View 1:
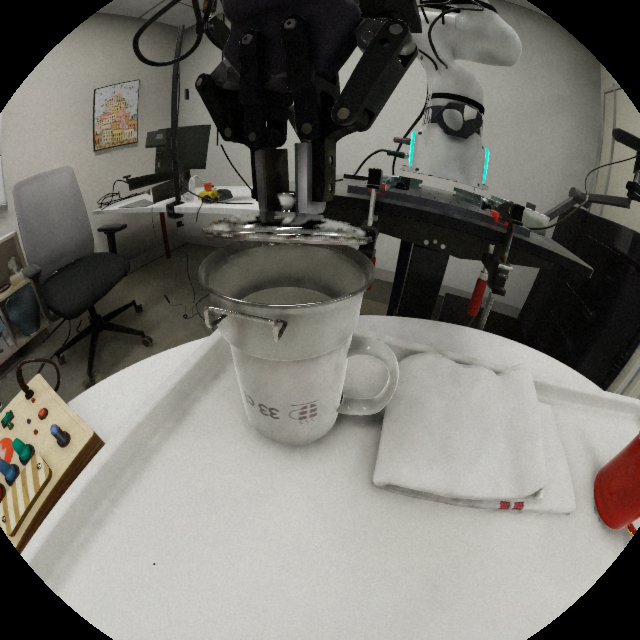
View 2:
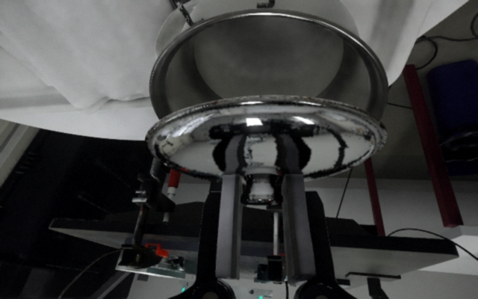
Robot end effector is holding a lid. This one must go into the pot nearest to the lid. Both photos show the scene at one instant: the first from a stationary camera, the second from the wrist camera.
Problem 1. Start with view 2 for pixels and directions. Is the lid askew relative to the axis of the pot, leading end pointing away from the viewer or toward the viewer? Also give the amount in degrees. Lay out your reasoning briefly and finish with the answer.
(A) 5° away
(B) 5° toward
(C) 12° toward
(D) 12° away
If it were straight, the lid would be seen about 59° from end-on
It's seen about 71° from end-on
Its rear end leans 71 - 59 = 12° away from the viewer, so its leading end points toward the viewer
So: C

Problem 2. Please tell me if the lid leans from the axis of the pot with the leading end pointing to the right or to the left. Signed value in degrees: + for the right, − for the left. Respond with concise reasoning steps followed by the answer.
Leading end at (262, 147)
20 mm back along its center line: (263, 194)
If it were straight, that would be at (259, 191)
The difference has a component of 4.6 px to the right
At about 2.57 px/mm, that's 4.6 / 2.57 = 1.8 mm
Its rear end leans asin(1.8 / 20) = 5° that way, so its leading end points to the left
So: -5
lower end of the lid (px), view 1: (285, 235)
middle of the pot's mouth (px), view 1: (286, 259)
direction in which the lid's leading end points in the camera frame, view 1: [-0.09, 0.93, 0.37]
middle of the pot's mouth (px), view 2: (262, 120)
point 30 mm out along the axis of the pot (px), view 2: (257, 181)
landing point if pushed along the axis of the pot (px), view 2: (264, 120)
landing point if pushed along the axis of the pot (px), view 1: (285, 259)

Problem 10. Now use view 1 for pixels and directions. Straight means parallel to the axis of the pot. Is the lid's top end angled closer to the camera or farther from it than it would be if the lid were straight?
It's angled farther from the camera.

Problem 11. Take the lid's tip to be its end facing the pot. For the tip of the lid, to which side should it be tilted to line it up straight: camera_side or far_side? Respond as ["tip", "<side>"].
["tip", "far_side"]
